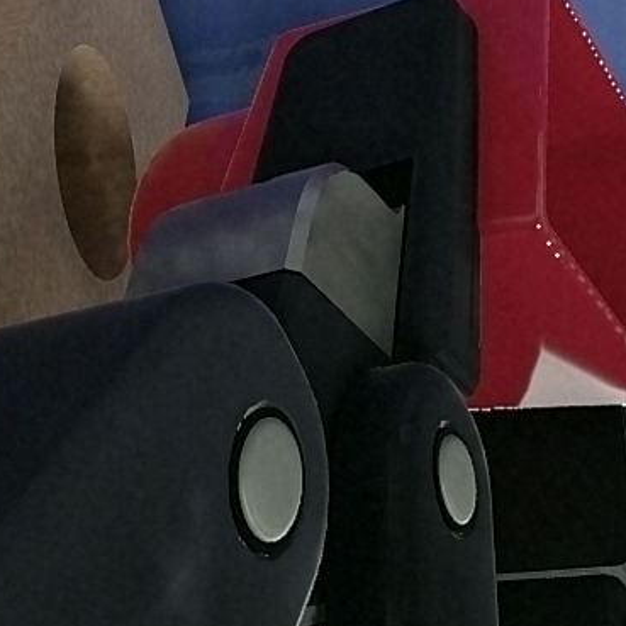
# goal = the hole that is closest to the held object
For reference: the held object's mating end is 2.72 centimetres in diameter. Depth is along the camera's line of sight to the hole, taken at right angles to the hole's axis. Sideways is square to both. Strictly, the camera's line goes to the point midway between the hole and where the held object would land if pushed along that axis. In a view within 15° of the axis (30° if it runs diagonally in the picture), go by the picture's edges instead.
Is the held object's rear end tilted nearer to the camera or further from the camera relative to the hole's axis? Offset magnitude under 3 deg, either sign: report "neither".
nearer
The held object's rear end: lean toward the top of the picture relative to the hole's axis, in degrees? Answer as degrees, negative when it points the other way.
-2
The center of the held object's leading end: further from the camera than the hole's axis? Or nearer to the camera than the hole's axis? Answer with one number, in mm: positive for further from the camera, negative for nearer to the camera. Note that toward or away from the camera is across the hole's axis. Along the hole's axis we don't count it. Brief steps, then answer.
Leading end at [187, 232], hole at [99, 157]
Gap along the axis ≈ 12.0 mm
Pushed straight in, it lands at [96, 256]
Its miss has a component of 14.5 px nearer to the camera
Scale that way ≈ 2.63 px/mm
Offset = 14.5 / 2.63 = 5.5 mm
=> -5.5
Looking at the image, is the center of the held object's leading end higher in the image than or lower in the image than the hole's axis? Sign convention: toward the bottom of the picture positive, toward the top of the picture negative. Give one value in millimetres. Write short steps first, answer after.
Leading end at [187, 232], hole at [99, 157]
Gap along the axis ≈ 12.0 mm
Pushed straight in, it lands at [96, 256]
Its miss has a component of 95.9 px toward the bottom of the picture
Scale that way ≈ 7.85 px/mm
Offset = 95.9 / 7.85 = 12.2 mm
=> 12.2
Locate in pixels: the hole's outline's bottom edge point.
[113, 279]
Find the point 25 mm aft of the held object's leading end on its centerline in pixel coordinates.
[346, 207]
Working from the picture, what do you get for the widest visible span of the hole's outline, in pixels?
238
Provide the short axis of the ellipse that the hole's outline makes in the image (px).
79
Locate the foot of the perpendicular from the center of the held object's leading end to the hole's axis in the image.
[183, 136]
